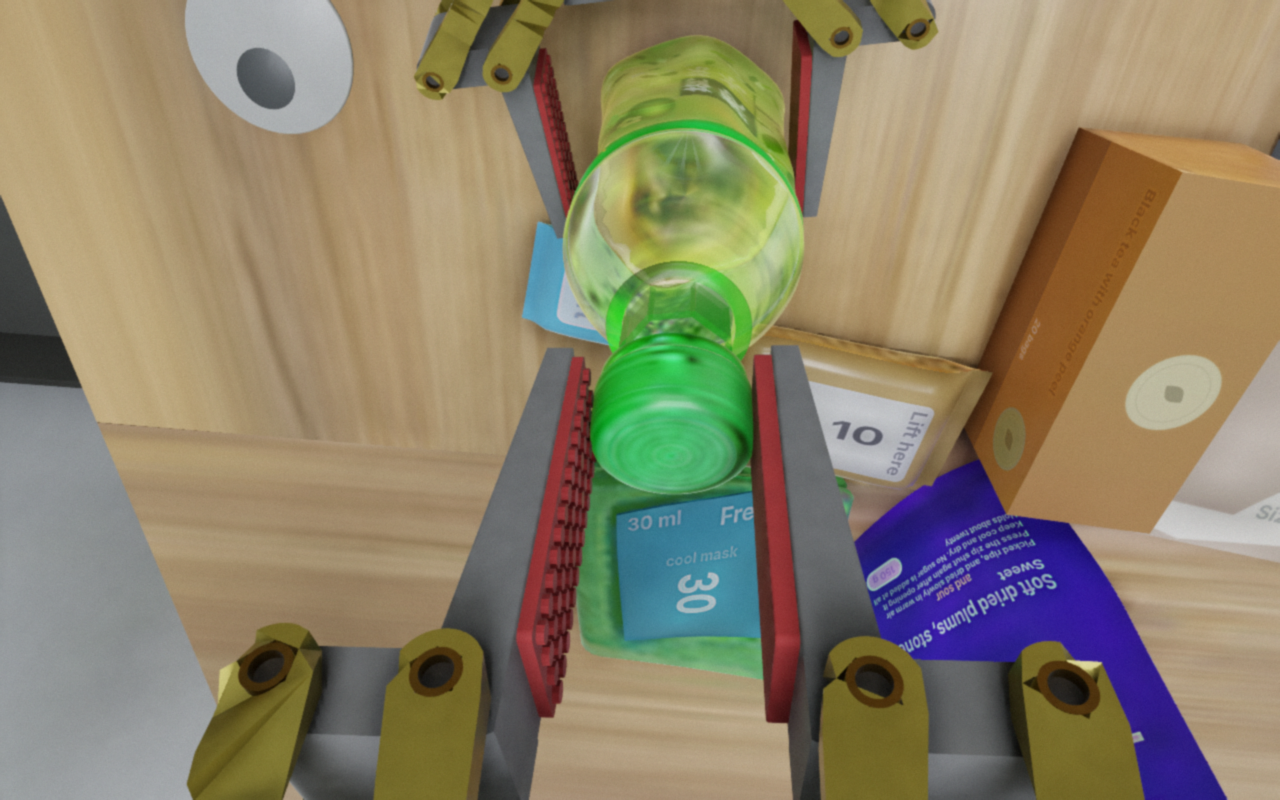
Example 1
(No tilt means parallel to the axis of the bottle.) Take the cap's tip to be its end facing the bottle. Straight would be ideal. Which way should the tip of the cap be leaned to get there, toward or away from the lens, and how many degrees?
Away from the lens, 17°
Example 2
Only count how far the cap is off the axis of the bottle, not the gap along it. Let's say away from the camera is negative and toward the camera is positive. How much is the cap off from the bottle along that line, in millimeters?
+2.2 mm
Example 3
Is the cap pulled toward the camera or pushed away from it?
pulled
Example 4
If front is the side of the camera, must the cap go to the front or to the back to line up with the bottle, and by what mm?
To the back, 2.2 mm.
